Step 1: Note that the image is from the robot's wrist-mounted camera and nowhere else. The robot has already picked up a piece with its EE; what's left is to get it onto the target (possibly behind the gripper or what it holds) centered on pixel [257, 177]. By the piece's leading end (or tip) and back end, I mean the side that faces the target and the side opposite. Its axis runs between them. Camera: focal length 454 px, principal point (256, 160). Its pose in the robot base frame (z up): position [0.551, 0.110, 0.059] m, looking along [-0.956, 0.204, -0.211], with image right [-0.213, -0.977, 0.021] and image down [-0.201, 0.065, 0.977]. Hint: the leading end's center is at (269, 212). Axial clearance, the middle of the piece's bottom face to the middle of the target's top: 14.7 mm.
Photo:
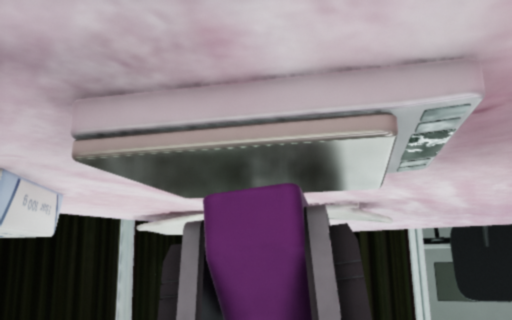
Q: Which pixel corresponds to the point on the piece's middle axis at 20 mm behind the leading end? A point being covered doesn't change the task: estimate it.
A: (275, 273)
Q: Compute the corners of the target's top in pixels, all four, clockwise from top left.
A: (62, 158), (402, 133), (382, 189), (185, 199)
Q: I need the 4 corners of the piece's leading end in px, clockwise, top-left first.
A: (198, 195), (298, 180), (318, 224), (250, 232)
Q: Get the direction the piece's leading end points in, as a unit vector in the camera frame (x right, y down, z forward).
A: [-0.09, -0.94, 0.33]
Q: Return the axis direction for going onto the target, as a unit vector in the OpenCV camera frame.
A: [-0.02, -0.98, 0.21]
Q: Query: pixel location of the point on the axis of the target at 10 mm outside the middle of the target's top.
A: (258, 204)
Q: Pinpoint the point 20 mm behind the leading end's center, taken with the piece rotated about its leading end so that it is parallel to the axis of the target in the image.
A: (270, 274)
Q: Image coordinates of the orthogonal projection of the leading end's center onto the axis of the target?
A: (258, 216)
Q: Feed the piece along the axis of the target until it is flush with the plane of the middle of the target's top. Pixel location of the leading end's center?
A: (267, 168)
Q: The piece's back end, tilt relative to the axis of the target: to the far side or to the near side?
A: near side
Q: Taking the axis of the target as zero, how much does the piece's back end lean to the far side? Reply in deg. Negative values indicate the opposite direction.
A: -7.2
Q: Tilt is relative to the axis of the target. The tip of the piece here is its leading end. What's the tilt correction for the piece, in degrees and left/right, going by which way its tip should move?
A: 3.9° right
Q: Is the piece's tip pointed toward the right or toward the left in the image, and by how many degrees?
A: Toward the left, 3.9°
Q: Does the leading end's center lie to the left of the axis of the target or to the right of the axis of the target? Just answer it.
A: right
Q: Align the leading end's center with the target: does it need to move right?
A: no
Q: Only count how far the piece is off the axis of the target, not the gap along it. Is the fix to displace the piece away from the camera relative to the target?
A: Yes
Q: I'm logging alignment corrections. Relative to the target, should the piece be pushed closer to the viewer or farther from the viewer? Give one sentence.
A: It should be pushed farther from the viewer.
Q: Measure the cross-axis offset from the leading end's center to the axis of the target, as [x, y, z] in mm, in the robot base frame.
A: [-15.6, 6.9, 0.0]
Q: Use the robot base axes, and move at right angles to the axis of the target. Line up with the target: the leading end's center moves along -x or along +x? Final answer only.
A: -x
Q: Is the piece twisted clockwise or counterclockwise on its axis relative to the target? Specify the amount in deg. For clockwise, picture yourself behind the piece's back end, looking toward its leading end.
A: 0.6° clockwise
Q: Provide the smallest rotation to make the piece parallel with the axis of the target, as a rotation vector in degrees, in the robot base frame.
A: [-5, -6, 0]
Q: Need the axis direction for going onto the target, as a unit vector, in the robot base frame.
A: [0.00, 0.00, -1.00]
